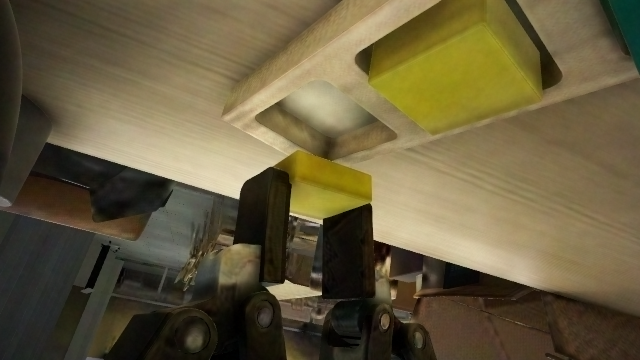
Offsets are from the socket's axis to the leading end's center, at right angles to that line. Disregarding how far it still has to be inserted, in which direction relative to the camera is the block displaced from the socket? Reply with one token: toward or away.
away

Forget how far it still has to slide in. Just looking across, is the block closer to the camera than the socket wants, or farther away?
farther away

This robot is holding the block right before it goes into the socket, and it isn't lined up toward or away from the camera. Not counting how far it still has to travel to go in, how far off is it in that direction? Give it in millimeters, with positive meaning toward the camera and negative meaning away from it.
-11.8 mm

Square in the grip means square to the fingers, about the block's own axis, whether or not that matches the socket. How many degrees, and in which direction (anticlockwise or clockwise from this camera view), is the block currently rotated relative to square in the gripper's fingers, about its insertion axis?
5°, anticlockwise

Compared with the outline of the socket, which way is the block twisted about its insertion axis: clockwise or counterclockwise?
It's twisted counterclockwise.

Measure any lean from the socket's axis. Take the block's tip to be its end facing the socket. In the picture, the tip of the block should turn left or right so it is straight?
right

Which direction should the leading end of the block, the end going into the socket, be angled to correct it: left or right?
right

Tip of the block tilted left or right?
Left

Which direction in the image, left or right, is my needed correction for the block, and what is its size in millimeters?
Right, 1.0 mm
